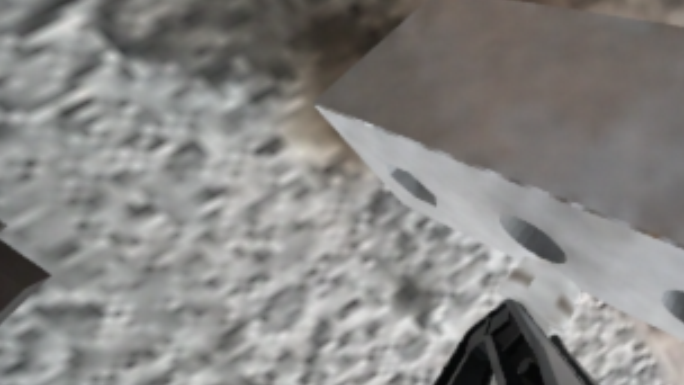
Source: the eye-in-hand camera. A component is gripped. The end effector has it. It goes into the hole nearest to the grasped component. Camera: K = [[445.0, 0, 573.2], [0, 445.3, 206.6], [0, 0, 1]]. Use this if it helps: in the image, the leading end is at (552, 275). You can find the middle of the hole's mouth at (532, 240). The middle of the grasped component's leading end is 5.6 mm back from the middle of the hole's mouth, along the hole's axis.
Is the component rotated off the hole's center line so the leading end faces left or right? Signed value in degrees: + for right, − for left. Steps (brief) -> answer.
Leading end at (552, 275)
10 mm back along its center line: (530, 311)
If it were straight, that would be at (529, 310)
The difference has a component of 0.6 px right
At about 4.27 px/mm, that's 0.6 / 4.27 = 0.1 mm
Its tail end leans asin(0.1 / 10) = 1° that way, so its leading end points left
Answer: -1

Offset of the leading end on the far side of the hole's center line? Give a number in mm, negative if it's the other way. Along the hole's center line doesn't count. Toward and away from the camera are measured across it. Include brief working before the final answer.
Leading end at (552, 275), hole at (532, 240)
Gap along the axis ≈ 5.6 mm
Pushed straight in, it lands at (564, 256)
Its miss has a component of 3.7 px toward the camera
Scale that way ≈ 1.21 px/mm
Offset = 3.7 / 1.21 = 3.1 mm
Answer: -3.1

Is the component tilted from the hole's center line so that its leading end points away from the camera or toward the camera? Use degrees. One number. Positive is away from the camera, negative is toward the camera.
-1
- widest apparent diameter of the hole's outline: 80 px
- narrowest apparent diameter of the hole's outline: 24 px
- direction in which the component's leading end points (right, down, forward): [0.50, -0.77, 0.39]
